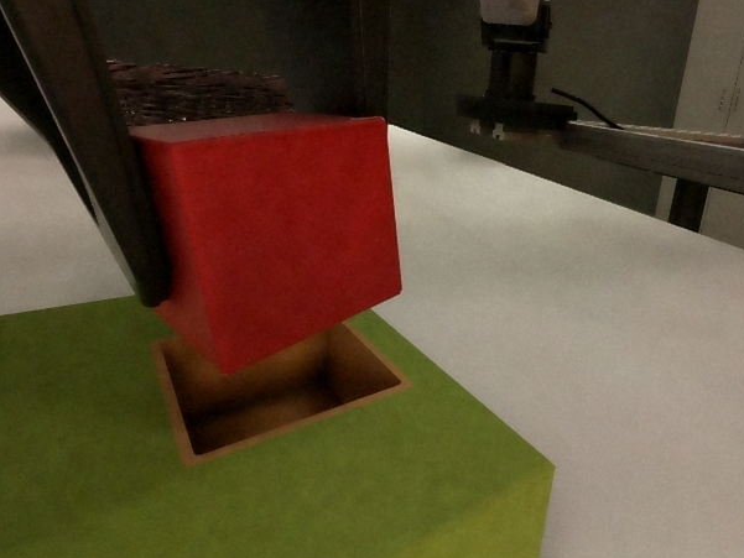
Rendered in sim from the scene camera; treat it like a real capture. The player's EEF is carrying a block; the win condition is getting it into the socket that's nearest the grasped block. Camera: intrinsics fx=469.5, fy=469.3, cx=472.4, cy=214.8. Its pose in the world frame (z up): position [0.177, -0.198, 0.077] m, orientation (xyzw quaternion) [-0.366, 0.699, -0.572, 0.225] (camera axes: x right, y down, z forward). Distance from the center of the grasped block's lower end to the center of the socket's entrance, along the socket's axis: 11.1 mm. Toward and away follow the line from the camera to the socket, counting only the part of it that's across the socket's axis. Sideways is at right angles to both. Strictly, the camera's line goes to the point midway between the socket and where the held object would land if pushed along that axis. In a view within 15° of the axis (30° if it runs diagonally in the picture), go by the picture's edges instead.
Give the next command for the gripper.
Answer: Swing the block's top 9° to the right, pivoting on its leading end. Turn it 10° clockwise, as seen from its top. Then push it straight in.

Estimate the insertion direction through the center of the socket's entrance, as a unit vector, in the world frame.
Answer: [0.00, 0.00, -1.00]

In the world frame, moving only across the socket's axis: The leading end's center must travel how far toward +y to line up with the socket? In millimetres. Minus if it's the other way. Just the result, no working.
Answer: -0.1

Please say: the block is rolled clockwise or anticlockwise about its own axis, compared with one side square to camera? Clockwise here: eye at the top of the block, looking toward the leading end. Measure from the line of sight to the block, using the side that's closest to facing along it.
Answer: Anticlockwise
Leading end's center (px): (277, 301)
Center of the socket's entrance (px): (278, 362)
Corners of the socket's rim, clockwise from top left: (159, 343), (327, 307), (403, 383), (195, 457)
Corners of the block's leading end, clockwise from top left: (147, 309), (308, 254), (404, 293), (224, 380)
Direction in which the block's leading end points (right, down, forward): [0.04, 0.96, 0.29]
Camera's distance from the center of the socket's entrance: 8.9 cm
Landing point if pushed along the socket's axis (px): (277, 362)
